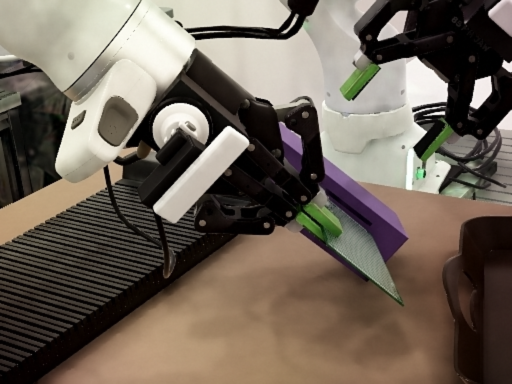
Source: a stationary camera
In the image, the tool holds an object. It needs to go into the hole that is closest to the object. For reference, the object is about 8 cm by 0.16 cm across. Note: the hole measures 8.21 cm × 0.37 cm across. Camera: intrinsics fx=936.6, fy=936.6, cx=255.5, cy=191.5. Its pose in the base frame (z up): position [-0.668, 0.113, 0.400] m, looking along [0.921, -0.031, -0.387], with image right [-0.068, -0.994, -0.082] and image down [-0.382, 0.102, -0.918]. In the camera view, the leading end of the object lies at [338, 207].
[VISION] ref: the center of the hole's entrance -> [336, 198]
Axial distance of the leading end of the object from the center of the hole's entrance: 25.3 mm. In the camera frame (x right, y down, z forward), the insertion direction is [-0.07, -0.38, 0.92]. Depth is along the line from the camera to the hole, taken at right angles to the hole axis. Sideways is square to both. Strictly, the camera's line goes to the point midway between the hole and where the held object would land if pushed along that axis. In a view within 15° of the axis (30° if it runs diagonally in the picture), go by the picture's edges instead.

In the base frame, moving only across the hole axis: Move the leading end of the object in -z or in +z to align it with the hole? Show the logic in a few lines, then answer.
Move right ≈ 1.8 mm, along [0.00, -0.96, 0.28]
Move away from the camera ≈ 3.2 mm, along [0.00, -0.28, -0.96]
z: 1.8 × 0.28 + 3.2 × -0.96 = -2.6 mm
Answer: -z
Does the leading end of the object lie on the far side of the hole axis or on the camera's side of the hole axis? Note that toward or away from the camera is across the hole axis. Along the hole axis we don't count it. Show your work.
Leading end at [338, 207], hole at [336, 198]
Gap along the axis ≈ 25.3 mm
Pushed straight in, it lands at [333, 196]
Its miss has a component of 3.3 px towards the camera
Scale that way ≈ 1.04 px/mm
Offset = 3.3 / 1.04 = 3.2 mm
Answer: Camera's side
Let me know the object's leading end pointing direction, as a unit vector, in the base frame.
[1.00, 0.02, 0.02]
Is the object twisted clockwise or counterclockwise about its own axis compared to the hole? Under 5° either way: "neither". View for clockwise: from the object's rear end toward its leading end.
neither
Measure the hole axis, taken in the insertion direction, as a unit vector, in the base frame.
[1.00, 0.00, 0.00]
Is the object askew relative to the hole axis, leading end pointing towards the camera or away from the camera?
Towards
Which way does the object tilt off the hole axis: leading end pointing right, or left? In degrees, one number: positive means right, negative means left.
-1
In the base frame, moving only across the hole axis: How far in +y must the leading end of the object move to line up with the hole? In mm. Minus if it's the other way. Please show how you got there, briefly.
Move right ≈ 1.8 mm, along [0.00, -0.96, 0.28]
Move away from the camera ≈ 3.2 mm, along [0.00, -0.28, -0.96]
y: 1.8 × -0.96 + 3.2 × -0.28 = -2.6 mm
Answer: -2.6
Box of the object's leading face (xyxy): [303, 179, 371, 235]
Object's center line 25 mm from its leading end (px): [343, 220]
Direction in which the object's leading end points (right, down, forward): [-0.09, -0.40, 0.91]
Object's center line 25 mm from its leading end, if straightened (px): [342, 219]
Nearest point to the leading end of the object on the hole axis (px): [341, 210]
